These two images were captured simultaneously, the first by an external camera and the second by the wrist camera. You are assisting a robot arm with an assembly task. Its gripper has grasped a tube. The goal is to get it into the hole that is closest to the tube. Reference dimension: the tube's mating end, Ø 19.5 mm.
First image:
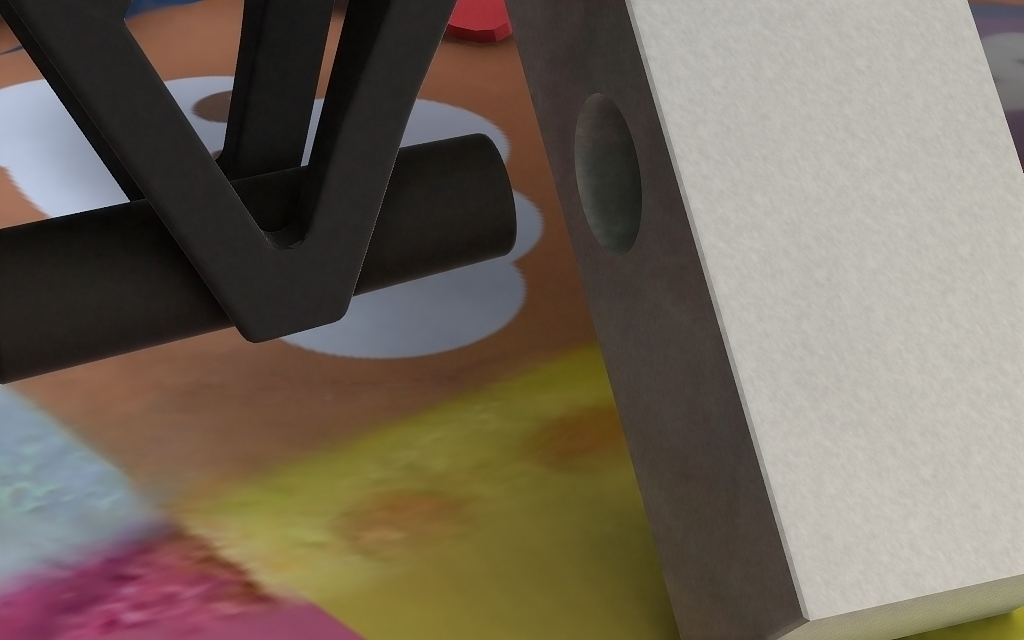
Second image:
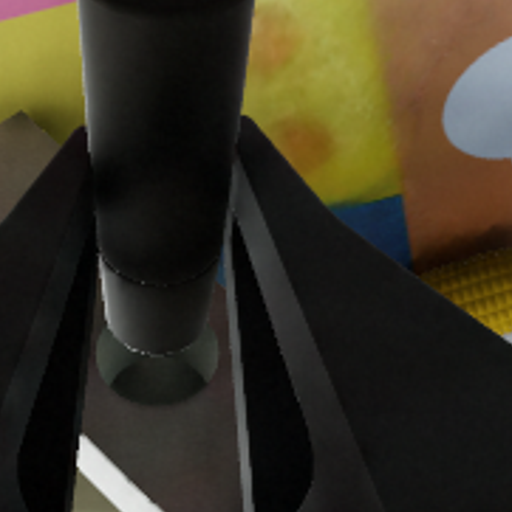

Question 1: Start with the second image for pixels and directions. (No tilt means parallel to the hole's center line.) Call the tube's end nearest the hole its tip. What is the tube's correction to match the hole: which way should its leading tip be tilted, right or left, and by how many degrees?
Right, 2 degrees
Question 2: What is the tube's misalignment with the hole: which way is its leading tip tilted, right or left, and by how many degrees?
Left, 2 degrees
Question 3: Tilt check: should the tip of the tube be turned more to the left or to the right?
right
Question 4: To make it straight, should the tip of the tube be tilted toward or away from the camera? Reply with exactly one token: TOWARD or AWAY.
AWAY
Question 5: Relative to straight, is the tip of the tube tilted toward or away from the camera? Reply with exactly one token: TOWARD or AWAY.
TOWARD
